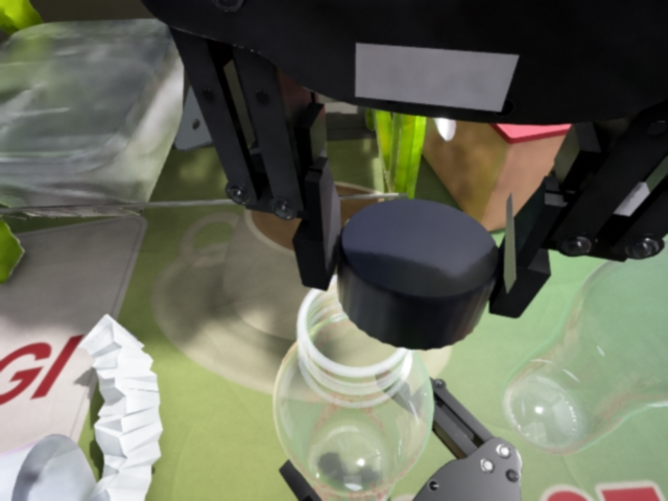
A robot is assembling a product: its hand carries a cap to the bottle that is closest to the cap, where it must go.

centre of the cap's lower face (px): (408,289)
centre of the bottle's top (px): (355,317)
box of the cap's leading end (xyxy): [337, 243, 482, 350]
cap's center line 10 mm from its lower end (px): (413,263)
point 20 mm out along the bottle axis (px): (356,275)
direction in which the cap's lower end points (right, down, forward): [-0.01, 0.76, 0.65]
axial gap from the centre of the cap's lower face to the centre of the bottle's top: 5.3 mm
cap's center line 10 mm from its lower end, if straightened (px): (413,267)
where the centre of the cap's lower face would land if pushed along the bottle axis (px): (406,299)
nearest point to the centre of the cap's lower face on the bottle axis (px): (355,307)

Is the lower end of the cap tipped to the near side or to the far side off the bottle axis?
near side

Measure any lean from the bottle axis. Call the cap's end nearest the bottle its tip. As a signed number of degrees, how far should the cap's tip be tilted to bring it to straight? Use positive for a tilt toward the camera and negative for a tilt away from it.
-10°

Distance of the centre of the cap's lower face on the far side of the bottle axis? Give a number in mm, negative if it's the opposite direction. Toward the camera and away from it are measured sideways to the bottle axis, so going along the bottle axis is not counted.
+8.2

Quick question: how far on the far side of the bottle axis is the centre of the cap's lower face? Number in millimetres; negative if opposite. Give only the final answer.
+8.2

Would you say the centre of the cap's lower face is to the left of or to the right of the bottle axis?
right

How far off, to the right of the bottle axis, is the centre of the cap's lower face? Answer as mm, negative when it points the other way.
+13.7

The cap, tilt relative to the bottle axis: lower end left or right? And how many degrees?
0°
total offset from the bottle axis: 16.0 mm
